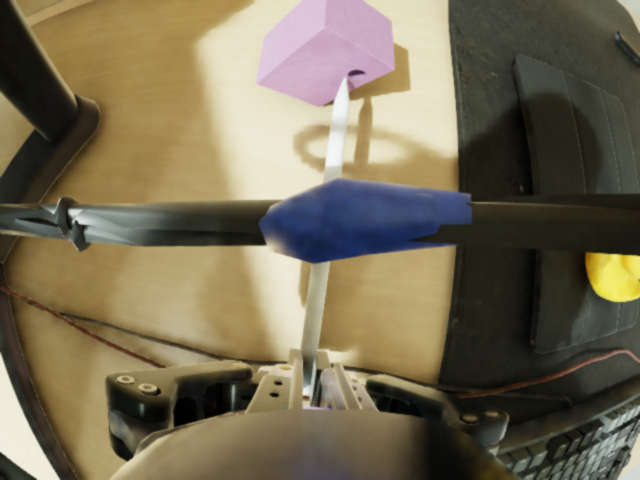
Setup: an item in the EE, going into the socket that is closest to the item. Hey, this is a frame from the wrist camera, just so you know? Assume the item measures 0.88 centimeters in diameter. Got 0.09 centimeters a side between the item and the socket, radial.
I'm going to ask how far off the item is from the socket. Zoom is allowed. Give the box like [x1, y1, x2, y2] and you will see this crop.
[300, 40, 400, 140]
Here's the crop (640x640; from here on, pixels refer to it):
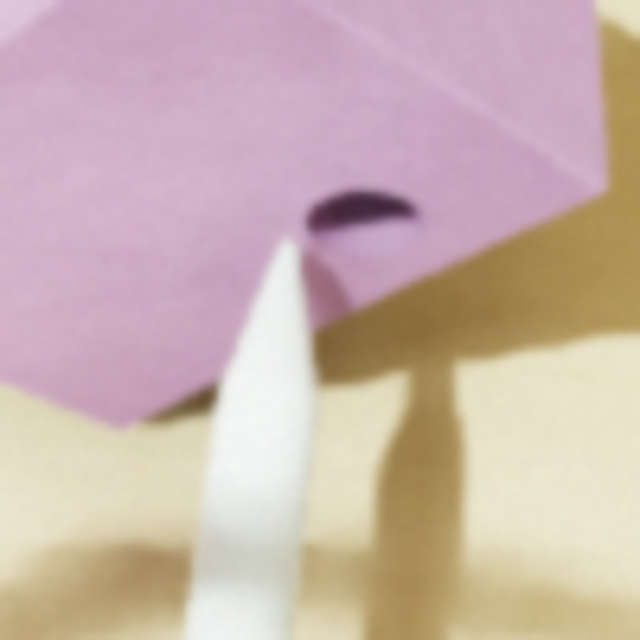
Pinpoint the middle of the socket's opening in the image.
[365, 224]
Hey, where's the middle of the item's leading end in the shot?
[289, 243]
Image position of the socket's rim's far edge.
[364, 255]
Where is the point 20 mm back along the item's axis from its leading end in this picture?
[265, 431]
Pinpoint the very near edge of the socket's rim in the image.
[367, 191]
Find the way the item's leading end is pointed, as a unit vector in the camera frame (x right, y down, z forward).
[0.13, -0.99, 0.03]
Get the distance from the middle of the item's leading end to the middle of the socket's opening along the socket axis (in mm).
1.6
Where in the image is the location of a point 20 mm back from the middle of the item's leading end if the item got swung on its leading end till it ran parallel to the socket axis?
[283, 430]
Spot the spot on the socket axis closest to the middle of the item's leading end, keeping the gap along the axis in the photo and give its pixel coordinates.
[365, 238]
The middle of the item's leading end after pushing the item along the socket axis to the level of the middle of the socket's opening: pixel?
[289, 229]
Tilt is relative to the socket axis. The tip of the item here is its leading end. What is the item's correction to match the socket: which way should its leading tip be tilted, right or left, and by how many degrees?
Left, 4 degrees
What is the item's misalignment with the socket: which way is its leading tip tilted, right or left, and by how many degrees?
Right, 4 degrees
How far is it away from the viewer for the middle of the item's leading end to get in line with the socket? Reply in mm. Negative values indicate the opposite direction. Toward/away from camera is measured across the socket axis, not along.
-1.3
